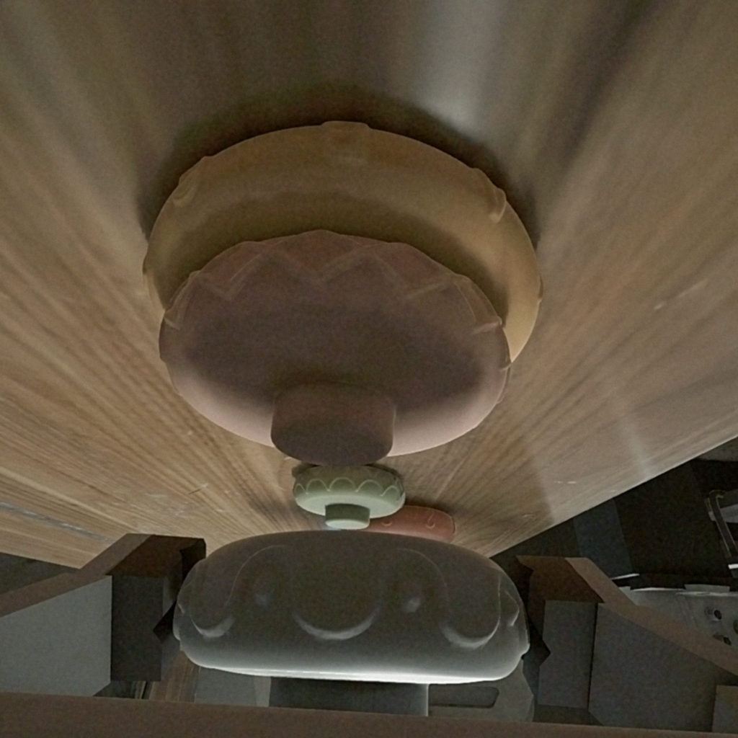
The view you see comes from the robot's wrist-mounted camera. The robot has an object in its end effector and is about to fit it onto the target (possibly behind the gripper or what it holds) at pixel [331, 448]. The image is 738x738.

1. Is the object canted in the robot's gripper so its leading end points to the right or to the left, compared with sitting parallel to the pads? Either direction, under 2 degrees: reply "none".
none
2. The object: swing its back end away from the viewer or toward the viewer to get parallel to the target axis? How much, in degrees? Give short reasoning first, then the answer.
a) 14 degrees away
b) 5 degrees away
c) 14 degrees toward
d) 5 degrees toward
If it were straight, the object would be seen about 84° from end-on
It's seen about 79° from end-on
Its back end leans 84 - 79 = 5° toward the viewer, so its leading end points away from the viewer
Answer: b
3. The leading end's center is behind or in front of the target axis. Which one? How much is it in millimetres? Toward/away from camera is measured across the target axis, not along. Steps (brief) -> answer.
Leading end at (355, 565), target at (331, 448)
Gap along the axis ≈ 21.2 mm
Pushed straight on, it lands at (361, 461)
Its miss has a component of 11.0 px away from the viewer
Scale that way ≈ 1.6 px/mm
Offset = 11.0 / 1.6 = 6.9 mm
Answer: behind, 6.9 mm
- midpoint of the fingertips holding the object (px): (356, 575)
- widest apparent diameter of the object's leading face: 288 px
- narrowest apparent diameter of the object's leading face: 64 px
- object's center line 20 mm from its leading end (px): (349, 693)
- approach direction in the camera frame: [0.04, -0.85, 0.53]
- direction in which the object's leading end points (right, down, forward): [0.04, -0.80, 0.60]
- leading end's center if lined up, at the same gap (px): (320, 558)
